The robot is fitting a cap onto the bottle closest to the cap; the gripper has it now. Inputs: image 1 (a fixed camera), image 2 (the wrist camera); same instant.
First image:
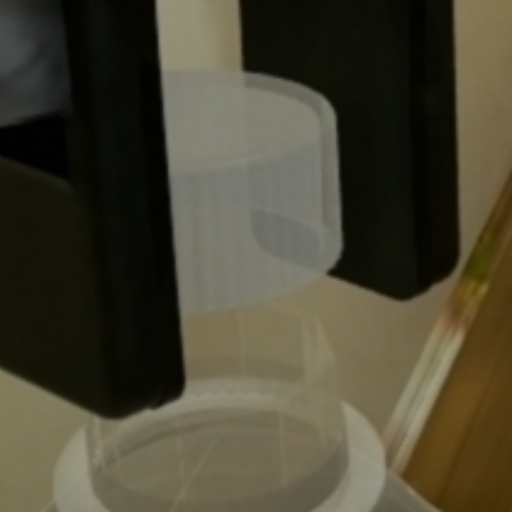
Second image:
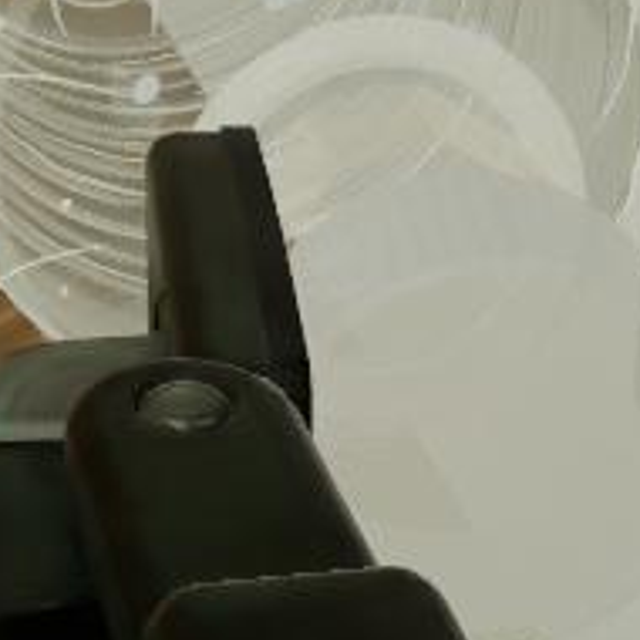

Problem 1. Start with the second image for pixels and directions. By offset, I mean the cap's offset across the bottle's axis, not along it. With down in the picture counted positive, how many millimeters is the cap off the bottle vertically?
2.2 mm

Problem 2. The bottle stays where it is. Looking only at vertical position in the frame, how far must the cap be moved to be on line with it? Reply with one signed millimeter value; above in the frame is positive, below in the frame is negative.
+2.2 mm

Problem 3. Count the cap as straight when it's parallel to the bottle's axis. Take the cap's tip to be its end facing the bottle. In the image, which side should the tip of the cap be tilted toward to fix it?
Left

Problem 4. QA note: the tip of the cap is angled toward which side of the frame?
Right

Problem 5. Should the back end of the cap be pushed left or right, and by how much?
Right, 6°

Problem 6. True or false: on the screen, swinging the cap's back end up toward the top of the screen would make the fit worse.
False

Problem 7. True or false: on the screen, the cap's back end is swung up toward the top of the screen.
False
